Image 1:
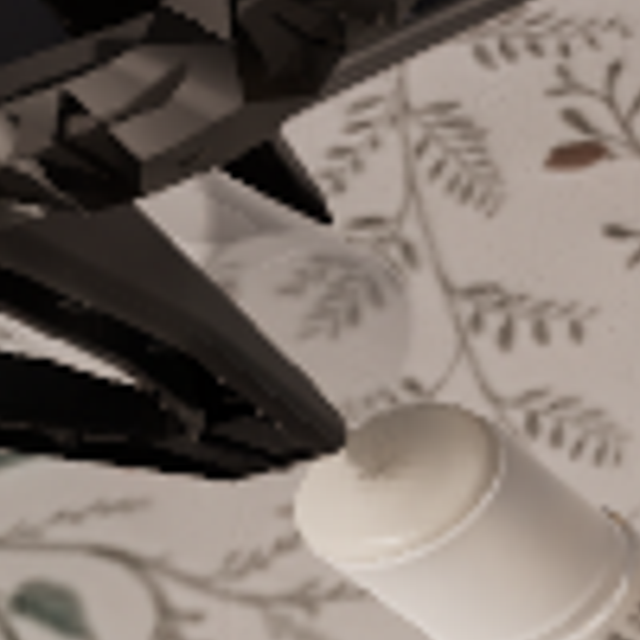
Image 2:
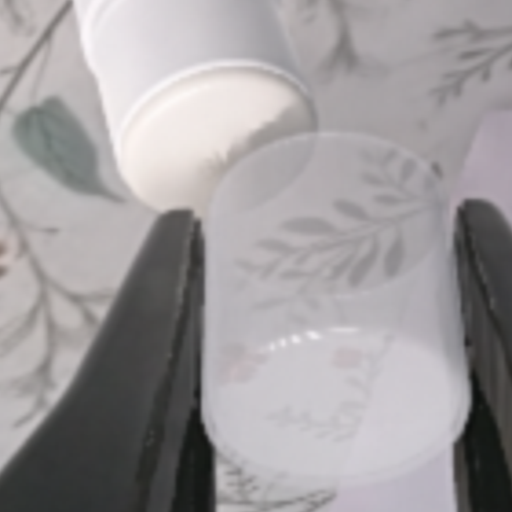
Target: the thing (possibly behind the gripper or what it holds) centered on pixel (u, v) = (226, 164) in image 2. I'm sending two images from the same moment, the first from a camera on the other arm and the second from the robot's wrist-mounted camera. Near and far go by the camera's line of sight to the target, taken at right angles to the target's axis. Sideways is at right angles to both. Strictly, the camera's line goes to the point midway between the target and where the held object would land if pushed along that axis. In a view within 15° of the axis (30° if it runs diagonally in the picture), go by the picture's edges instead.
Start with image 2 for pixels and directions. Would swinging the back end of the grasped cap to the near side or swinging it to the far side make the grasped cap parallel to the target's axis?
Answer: far side

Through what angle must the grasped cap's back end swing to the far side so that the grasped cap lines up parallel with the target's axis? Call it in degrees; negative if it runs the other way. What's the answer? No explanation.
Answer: +5

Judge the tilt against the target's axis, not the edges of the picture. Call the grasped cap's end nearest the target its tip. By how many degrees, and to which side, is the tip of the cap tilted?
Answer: 13° to the right

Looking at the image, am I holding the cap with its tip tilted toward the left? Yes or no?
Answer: No
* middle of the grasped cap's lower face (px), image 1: [306, 348]
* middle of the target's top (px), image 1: [377, 465]
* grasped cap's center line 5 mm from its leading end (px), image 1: [267, 328]
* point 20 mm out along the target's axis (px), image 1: [228, 352]
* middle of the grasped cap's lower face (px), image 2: [328, 219]
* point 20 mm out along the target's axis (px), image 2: [269, 303]
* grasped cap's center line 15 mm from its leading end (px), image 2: [333, 330]
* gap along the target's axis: 11.1 mm
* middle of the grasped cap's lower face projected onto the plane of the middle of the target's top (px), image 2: [302, 147]
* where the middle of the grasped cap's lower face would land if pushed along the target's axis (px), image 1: [385, 410]
